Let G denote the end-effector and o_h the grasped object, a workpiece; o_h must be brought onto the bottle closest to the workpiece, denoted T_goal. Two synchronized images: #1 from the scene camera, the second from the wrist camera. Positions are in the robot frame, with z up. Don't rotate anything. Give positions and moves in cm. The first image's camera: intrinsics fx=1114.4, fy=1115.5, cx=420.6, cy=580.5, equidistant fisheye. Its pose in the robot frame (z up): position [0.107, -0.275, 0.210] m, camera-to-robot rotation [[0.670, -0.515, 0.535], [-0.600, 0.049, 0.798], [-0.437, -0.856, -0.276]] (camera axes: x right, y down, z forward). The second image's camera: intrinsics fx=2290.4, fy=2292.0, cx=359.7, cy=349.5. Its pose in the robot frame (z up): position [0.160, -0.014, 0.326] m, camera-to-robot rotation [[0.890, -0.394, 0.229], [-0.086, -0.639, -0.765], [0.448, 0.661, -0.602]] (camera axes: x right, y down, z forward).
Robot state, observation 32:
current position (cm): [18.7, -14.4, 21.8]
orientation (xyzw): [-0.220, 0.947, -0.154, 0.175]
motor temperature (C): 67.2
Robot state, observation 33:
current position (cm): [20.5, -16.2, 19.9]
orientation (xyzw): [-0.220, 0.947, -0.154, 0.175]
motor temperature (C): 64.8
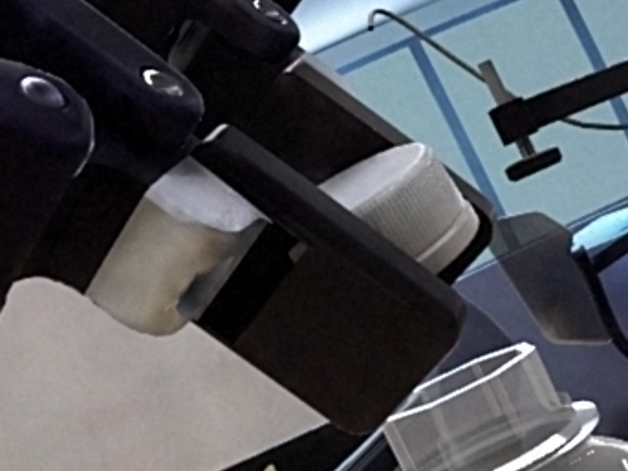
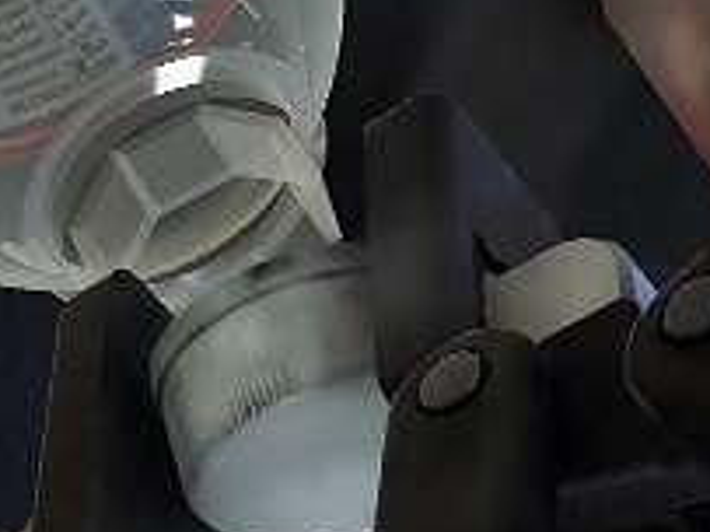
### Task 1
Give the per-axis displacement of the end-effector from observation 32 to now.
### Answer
[1.8, -1.8, -1.9]
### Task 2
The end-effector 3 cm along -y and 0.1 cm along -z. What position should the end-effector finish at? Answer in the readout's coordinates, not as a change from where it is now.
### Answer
[20.5, -19.2, 19.8]
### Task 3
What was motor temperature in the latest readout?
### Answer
64.8 C
